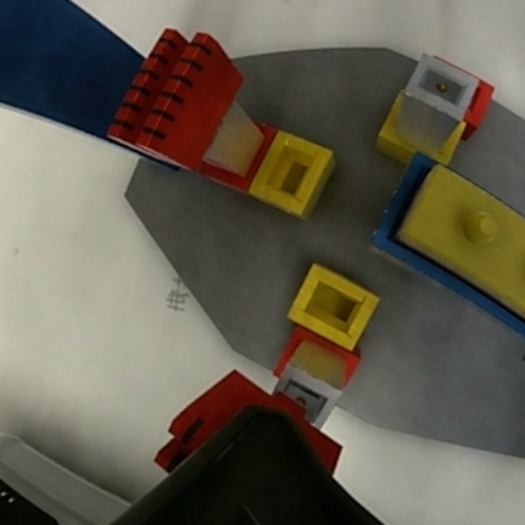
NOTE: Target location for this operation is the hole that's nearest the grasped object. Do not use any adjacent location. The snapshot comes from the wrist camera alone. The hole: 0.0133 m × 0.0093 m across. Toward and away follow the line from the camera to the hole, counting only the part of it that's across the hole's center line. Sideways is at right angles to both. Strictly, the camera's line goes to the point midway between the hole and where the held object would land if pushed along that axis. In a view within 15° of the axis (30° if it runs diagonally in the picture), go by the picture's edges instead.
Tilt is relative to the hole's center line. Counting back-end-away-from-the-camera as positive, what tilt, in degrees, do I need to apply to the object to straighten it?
-7 degrees
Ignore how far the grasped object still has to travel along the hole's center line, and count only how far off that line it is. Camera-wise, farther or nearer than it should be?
Farther
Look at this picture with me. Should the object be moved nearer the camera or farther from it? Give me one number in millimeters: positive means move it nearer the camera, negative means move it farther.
+1.6 mm
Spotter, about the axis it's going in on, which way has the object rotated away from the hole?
Clockwise
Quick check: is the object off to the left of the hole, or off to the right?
It's off to the left.
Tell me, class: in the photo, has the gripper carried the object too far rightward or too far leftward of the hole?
It has carried it too far leftward.
